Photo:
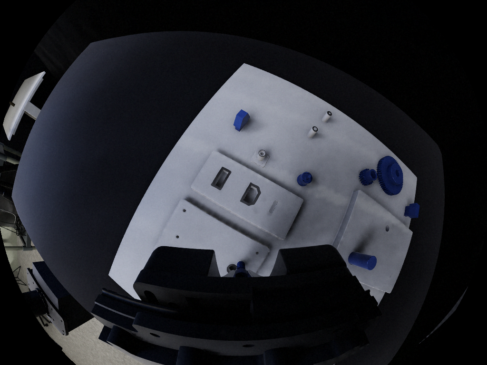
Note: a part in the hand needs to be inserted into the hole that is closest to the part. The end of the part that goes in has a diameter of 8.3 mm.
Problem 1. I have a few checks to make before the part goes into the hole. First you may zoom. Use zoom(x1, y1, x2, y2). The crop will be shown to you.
zoom(190, 220, 290, 320)
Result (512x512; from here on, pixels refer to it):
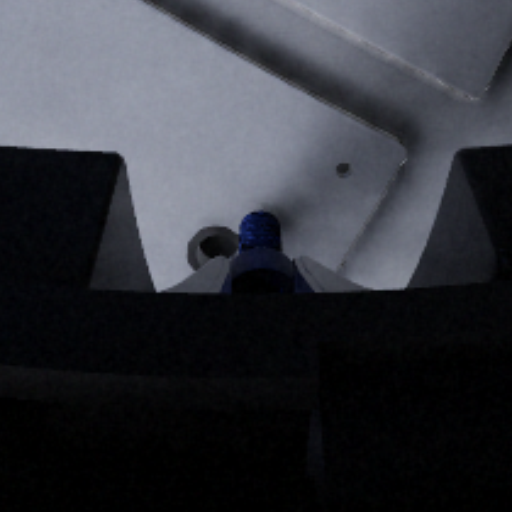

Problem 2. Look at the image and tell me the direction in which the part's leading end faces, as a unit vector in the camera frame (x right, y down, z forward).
[-0.03, -0.01, 1.00]

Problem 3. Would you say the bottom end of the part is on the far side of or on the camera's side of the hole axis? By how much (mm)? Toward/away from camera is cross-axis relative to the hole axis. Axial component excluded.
camera's side, 6.7 mm

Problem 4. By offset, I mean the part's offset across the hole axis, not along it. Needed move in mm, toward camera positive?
-6.7 mm

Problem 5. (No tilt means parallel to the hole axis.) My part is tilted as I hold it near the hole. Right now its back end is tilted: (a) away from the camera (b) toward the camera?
a

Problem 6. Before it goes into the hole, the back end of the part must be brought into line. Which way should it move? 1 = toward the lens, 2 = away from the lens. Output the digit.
1

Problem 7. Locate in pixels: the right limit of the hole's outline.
[239, 255]

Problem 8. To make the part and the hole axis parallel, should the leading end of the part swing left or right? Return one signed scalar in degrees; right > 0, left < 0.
0

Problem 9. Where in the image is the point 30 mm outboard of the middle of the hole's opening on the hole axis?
[213, 304]

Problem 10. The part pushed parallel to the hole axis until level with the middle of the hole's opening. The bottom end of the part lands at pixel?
[259, 225]

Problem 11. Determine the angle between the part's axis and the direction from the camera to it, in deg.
28°

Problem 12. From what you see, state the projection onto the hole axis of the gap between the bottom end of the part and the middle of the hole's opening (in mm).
1.2 mm

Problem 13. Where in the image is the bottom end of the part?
[259, 226]

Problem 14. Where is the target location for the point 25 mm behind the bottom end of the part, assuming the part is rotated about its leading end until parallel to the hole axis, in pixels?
[262, 263]

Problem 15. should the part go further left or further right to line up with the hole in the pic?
further left

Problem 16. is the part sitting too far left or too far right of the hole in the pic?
too far right

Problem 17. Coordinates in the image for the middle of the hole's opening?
[217, 254]
